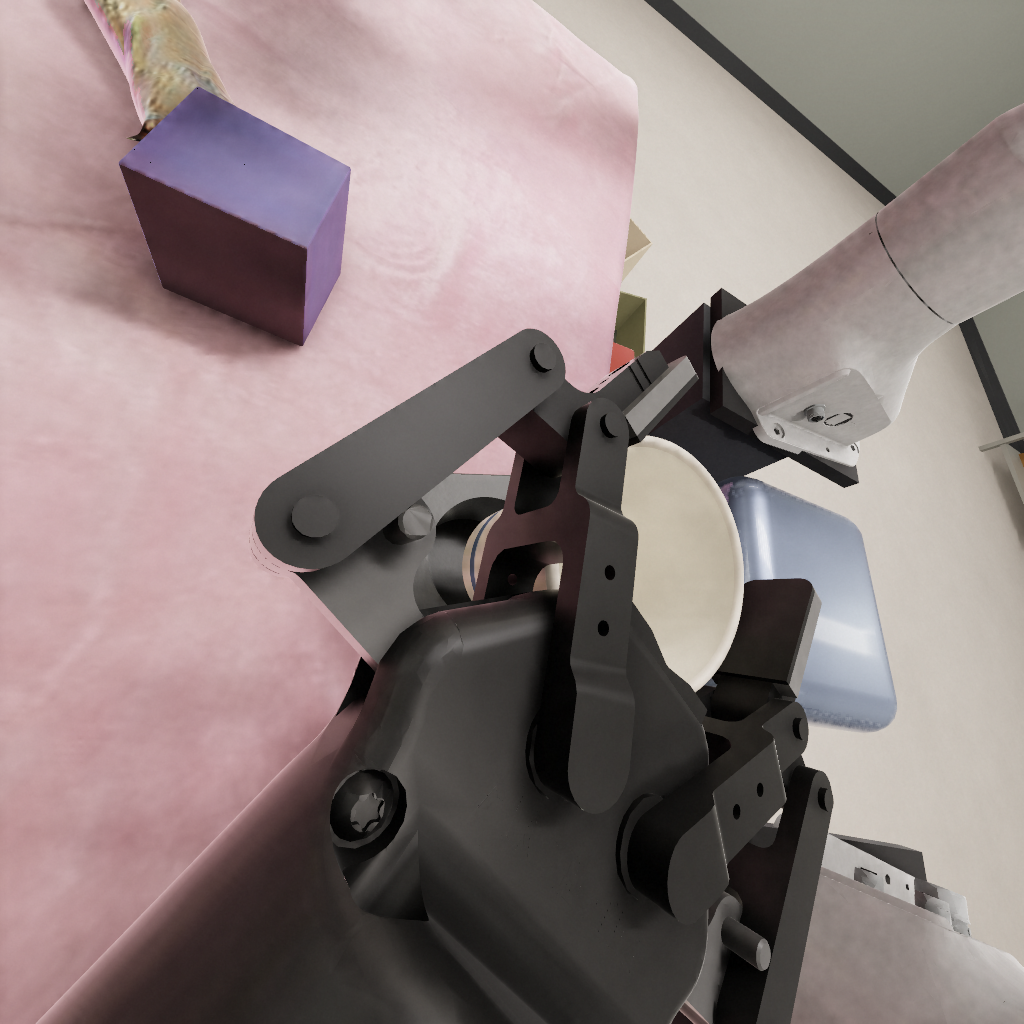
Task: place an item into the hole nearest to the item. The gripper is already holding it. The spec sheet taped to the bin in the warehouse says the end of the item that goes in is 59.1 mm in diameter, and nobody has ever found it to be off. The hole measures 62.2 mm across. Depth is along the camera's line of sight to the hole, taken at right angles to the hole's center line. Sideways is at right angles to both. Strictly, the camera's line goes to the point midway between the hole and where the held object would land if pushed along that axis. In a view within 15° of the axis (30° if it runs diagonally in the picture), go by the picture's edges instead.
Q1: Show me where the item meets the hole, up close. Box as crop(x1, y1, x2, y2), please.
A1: crop(340, 390, 730, 780)
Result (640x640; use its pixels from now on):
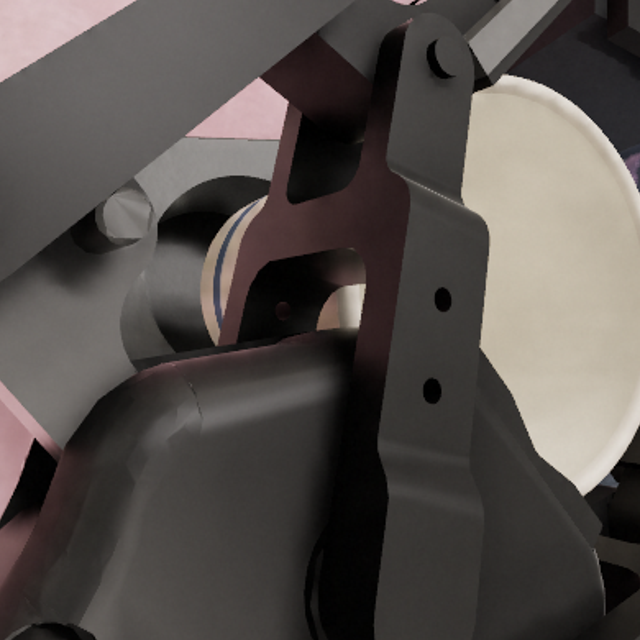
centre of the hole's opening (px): x=251, y=276
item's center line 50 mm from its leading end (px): x=401, y=288
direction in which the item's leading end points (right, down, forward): [-0.47, 0.12, 0.87]
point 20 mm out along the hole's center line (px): x=278, y=260
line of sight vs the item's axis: 28.7°
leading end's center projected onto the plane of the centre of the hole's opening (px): x=270, y=297

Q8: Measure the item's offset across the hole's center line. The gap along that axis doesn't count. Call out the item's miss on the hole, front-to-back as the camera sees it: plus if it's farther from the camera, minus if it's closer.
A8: +2 mm

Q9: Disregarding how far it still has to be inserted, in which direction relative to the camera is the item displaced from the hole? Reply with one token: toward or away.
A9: away

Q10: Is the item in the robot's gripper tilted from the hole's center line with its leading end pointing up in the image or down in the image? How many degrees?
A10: up, 11.5°

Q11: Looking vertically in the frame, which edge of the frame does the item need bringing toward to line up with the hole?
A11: The top edge

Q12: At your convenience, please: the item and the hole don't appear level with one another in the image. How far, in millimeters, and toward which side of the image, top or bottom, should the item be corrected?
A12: Toward the top, 8 mm
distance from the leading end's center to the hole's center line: 8 mm
